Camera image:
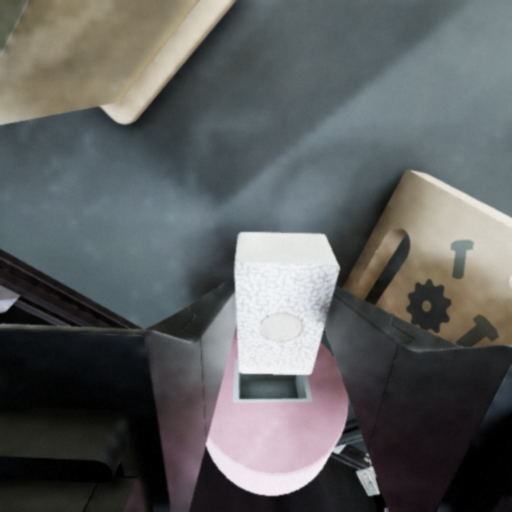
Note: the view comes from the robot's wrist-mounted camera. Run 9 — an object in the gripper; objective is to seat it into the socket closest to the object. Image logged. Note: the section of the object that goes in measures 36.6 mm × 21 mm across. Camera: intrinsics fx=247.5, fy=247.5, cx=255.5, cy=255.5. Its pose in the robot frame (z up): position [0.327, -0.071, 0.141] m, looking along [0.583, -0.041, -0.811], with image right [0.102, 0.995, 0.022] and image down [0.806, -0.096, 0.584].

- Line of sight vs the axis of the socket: 28°
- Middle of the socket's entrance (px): [271, 379]
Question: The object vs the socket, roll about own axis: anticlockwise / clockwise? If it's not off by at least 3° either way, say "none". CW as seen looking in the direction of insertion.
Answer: none
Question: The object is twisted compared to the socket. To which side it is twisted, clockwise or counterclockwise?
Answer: Clockwise
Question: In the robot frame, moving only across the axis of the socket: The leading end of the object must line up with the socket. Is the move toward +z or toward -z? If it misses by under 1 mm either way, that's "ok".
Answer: +z
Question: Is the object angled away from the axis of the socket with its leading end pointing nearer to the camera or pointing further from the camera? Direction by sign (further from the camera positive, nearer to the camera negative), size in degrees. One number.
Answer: 0
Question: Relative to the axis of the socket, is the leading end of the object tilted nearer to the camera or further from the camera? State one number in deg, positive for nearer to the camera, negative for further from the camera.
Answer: 0
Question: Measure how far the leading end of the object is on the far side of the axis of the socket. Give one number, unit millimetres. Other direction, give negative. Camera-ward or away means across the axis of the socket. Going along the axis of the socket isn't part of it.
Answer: 2
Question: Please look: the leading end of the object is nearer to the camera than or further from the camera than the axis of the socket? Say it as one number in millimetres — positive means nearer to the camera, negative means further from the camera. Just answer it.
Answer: -2
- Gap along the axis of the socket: 20 mm
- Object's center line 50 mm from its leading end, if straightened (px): [281, 286]
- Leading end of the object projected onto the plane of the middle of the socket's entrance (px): [271, 375]
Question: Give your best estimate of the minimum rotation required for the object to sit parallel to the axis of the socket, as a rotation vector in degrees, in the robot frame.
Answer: [0, 0, 0]
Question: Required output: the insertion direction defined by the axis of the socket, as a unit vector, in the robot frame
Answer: [0.99, -0.13, 0.00]
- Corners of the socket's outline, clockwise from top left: [239, 361], [300, 361], [306, 398], [237, 399]
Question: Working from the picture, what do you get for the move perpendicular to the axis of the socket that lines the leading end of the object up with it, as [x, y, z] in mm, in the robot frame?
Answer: [-0.1, -0.5, 2.3]
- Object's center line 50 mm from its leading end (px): [281, 286]
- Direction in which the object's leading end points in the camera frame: [-0.02, 0.81, 0.58]
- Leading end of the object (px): [273, 355]
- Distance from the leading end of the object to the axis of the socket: 2 mm
